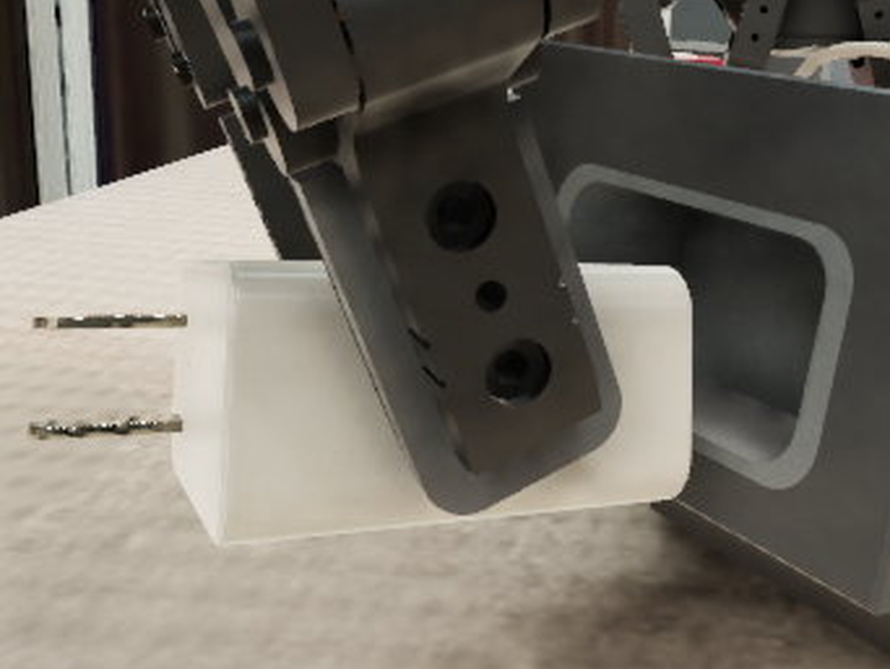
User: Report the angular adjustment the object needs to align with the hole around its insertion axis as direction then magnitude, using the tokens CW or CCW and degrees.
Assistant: CW 12
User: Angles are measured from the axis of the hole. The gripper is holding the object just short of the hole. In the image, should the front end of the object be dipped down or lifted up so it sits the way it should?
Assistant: down
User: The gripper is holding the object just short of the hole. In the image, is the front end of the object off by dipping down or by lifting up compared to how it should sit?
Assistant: up
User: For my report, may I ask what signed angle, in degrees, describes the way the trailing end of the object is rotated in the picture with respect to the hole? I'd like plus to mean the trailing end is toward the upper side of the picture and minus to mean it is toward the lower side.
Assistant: -3°
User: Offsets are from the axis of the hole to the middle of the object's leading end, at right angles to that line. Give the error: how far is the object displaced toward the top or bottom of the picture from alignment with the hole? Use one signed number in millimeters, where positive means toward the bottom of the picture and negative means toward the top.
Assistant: +8 mm
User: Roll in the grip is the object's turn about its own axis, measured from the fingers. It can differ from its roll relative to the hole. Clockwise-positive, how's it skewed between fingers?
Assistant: -11°
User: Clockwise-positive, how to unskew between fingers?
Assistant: +11°
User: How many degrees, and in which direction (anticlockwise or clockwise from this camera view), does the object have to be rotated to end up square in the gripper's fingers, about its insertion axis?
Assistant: 11°, clockwise
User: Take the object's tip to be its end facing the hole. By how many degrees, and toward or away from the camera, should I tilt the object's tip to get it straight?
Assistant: 15 degrees, away from the camera.
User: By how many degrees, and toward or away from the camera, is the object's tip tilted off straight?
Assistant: 15 degrees, toward the camera.
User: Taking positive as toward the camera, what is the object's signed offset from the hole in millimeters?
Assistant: -4 mm
